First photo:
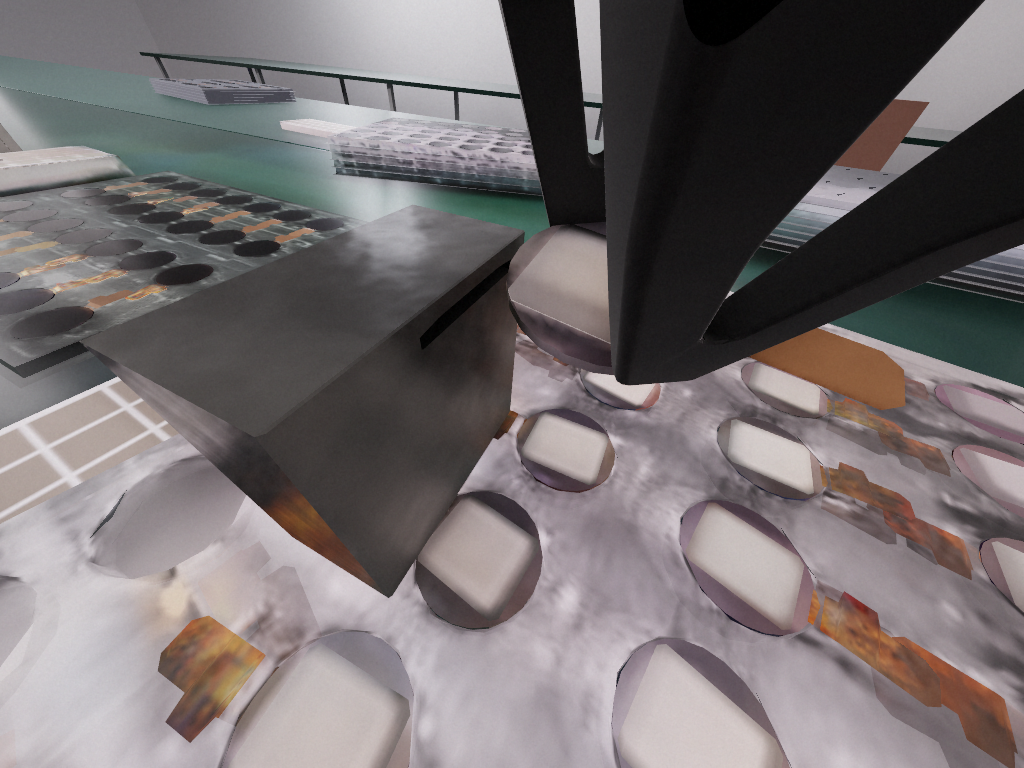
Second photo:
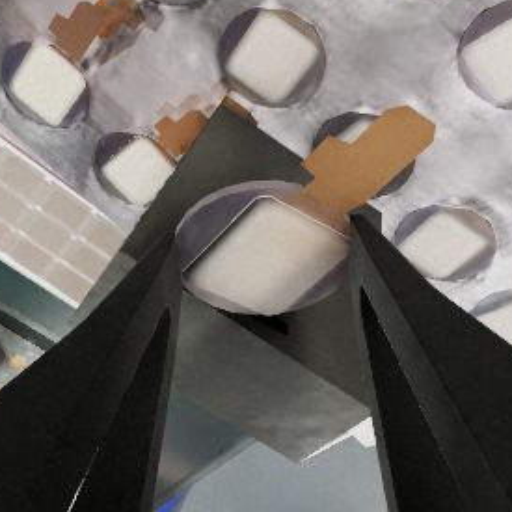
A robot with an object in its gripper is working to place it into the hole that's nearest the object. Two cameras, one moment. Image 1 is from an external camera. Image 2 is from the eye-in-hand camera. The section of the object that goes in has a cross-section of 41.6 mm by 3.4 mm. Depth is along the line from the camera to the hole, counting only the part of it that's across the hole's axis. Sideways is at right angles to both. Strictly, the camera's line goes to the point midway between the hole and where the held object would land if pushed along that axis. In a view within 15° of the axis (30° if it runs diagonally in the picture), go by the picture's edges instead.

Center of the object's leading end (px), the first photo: [518, 253]
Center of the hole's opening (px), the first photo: [473, 295]
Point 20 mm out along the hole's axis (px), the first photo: [551, 319]
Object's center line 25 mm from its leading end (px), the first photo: [630, 290]
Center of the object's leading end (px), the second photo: [216, 302]
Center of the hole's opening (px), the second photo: [224, 292]
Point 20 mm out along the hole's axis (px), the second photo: [263, 252]
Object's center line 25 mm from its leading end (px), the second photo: [276, 244]
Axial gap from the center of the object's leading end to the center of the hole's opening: 9.2 mm
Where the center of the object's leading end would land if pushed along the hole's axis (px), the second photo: [198, 321]
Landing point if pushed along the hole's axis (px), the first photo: [481, 243]
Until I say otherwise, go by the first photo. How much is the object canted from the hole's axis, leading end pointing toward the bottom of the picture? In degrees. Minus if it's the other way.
-4
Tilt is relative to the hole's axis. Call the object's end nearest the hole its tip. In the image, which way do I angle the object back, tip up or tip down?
Tip down
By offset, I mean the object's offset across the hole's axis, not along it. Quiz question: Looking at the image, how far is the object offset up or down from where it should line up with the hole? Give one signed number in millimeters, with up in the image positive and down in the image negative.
+11.6 mm
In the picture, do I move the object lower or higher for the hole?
Move it lower in the picture.
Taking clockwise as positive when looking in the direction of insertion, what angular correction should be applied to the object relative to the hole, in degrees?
14°
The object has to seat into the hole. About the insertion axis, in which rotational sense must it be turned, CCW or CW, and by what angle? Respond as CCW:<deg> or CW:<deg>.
CW:14
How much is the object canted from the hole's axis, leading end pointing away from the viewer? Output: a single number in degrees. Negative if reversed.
1
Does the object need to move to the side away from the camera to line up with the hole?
Yes
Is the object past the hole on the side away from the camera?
No
